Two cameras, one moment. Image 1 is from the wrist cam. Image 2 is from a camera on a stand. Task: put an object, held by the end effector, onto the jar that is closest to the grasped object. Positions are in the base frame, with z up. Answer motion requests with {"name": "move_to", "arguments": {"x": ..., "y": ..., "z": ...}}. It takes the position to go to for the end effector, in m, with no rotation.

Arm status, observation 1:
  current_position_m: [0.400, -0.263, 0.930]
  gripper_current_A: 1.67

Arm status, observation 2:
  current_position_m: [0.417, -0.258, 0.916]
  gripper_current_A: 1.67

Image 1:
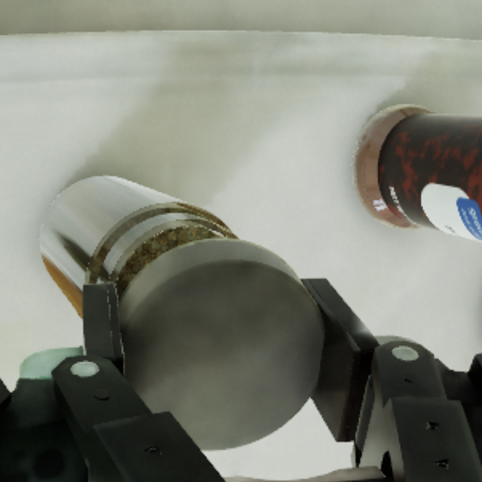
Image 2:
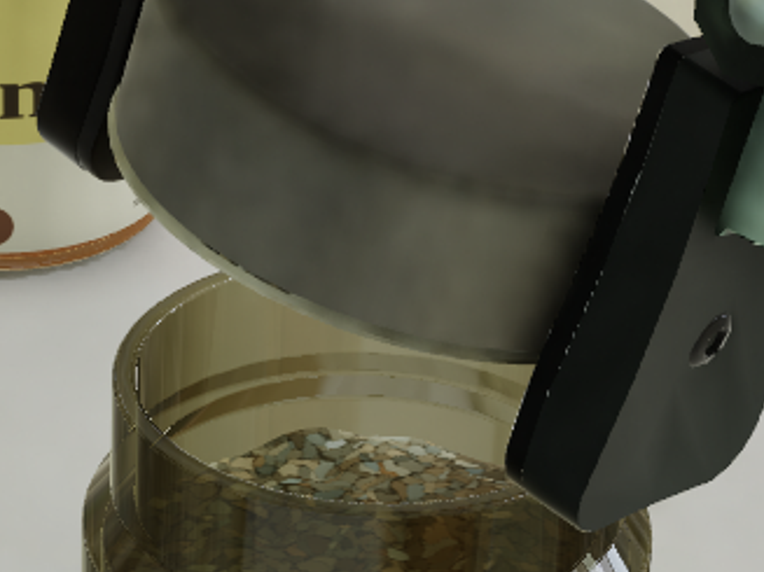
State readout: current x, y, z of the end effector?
[0.417, -0.258, 0.916]
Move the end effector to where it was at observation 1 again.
{"name": "move_to", "arguments": {"x": 0.400, "y": -0.263, "z": 0.930}}
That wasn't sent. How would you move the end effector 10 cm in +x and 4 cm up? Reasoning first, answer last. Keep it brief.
Now at [0.417, -0.258, 0.916]
Move by [0.100, 0.000, 0.040]
x: 0.417 + 0.100 = 0.517
y: -0.258 + 0.000 = -0.258
z: 0.916 + 0.040 = 0.956
Answer: {"name": "move_to", "arguments": {"x": 0.517, "y": -0.258, "z": 0.956}}
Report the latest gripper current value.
1.67 A
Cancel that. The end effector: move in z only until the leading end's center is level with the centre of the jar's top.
{"name": "move_to", "arguments": {"x": 0.417, "y": -0.258, "z": 0.903}}
